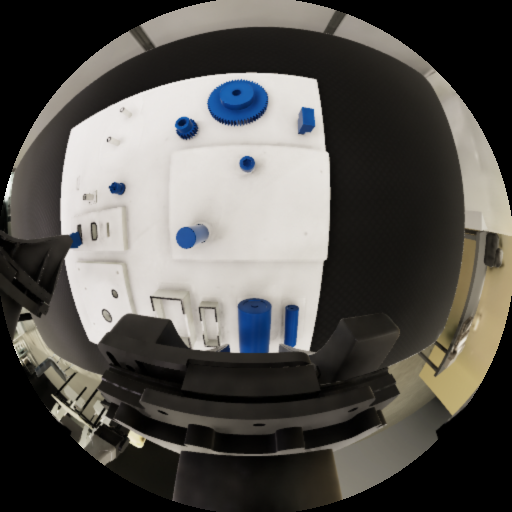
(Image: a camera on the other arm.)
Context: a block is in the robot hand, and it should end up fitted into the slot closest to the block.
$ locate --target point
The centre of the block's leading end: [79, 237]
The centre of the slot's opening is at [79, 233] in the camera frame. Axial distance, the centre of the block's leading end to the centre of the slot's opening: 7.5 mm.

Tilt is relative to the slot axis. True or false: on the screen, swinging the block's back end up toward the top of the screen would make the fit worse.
False
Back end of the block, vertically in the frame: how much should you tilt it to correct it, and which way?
10.5°, up
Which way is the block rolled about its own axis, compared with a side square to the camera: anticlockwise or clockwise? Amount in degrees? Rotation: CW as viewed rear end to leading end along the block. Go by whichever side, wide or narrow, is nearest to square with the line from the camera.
Can't tell exactly from this view: somewhere between 26.0 degrees clockwise and 9.0 degrees anticlockwise. A closer look or another angle would help.
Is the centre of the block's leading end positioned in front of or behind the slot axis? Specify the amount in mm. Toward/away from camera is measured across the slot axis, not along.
Can't tell exactly from this view: somewhere between 14 mm in front and 2 mm in front. A closer look or another angle would help.
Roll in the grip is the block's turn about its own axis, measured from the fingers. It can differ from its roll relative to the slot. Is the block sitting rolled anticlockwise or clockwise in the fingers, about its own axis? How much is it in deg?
Hard to tell from this view: somewhere between 10.0 degrees clockwise and 24.0 degrees anticlockwise. I'd look again from closer, or from another side.
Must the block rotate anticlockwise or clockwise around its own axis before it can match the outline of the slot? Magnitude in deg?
Hard to tell from this view: probably between 27.0 degrees clockwise and 7.0 degrees anticlockwise. A closer look or another angle would help.
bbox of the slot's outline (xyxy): [77, 226, 81, 240]
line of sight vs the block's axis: 57.6 degrees
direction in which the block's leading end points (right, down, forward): [0.00, -0.39, 0.92]
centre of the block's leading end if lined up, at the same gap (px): [75, 234]
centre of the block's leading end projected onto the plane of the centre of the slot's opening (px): [83, 237]
